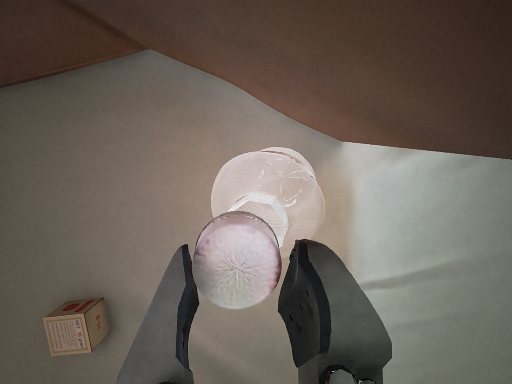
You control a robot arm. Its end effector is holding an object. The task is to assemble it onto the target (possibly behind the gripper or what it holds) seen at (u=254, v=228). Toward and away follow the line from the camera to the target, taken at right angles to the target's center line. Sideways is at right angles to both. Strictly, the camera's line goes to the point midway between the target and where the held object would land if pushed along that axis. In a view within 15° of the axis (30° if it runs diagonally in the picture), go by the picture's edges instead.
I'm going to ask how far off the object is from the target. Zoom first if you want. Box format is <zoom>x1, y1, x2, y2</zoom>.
<zoom>160, 160, 320, 320</zoom>
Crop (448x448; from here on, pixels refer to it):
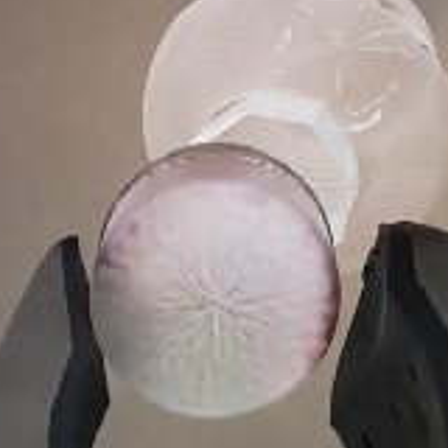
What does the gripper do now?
Tilt the object's tail end 8 degrees left and 5 degrees away from the camera, pivoting on its leading end. Shift the object 2.4 mm right and 9.1 mm towards the camera. Then guide it straight on.
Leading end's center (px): (216,258)
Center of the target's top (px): (265,191)
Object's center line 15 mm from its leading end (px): (219,289)
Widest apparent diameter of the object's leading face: 236 px
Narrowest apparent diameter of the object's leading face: 228 px
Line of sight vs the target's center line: 14 degrees
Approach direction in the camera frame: [0.09, -0.12, 0.99]
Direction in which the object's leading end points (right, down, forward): [-0.07, -0.11, 0.99]
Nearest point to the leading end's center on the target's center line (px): (258,209)
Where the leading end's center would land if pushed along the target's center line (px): (227,237)
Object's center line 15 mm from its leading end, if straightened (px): (200,290)
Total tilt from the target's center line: 9 degrees
